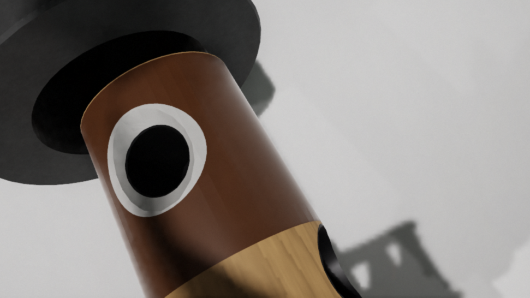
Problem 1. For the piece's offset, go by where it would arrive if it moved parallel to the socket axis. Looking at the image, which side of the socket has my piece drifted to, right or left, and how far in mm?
Right, 5 mm
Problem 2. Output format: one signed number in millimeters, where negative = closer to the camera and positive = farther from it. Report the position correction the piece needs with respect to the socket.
-2
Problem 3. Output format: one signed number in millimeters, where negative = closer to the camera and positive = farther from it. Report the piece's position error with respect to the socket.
2
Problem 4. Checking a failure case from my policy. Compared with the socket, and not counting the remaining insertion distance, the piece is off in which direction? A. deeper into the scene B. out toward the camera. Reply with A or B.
A
